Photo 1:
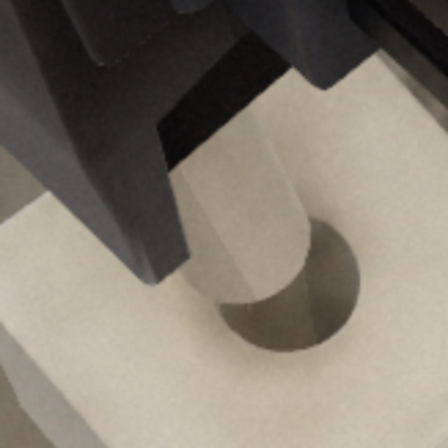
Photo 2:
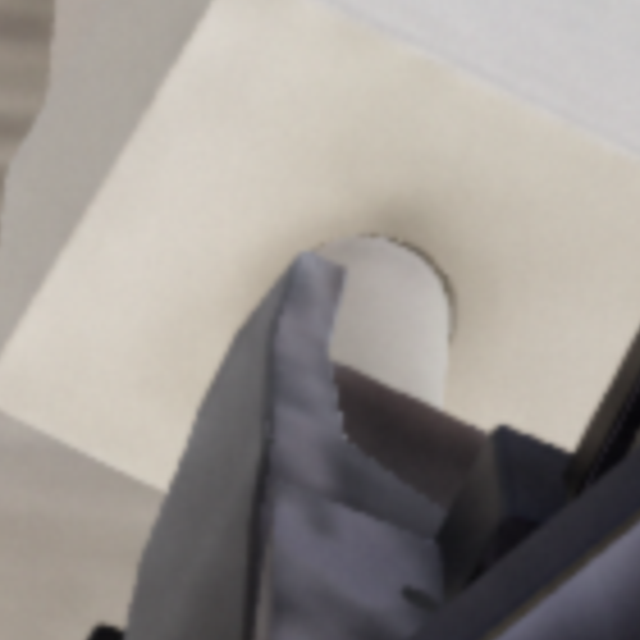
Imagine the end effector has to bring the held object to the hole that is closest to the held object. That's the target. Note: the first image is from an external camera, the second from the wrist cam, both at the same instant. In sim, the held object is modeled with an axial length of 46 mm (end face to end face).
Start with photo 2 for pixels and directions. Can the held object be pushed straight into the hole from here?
No. Tilt the held object's rear end 4° right and 6° to the far side, pivoting on its leading end. Shift the held object 3 mm to the far side. Then push it straight in.
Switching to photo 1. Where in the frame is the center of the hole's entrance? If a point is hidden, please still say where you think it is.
(287, 281)
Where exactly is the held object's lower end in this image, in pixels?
(242, 241)
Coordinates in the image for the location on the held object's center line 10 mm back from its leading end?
(206, 178)
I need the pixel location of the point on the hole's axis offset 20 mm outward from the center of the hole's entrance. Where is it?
(261, 143)
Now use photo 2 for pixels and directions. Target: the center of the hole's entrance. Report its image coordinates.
(365, 317)
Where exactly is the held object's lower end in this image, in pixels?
(365, 312)
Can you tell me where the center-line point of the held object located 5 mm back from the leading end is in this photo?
(360, 350)
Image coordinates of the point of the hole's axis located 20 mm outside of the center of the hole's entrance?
(377, 513)
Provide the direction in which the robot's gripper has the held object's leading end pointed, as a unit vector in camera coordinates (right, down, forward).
[0.09, -0.28, 0.96]
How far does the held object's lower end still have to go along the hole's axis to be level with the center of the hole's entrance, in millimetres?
4 mm
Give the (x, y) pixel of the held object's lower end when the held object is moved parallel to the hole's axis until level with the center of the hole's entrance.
(362, 273)
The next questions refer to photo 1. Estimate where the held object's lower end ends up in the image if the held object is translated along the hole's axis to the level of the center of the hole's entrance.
(248, 269)
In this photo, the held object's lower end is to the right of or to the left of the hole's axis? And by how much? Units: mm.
2 mm left
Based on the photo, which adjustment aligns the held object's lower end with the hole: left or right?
right
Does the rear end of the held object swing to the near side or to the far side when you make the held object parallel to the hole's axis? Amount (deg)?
1° to the far side
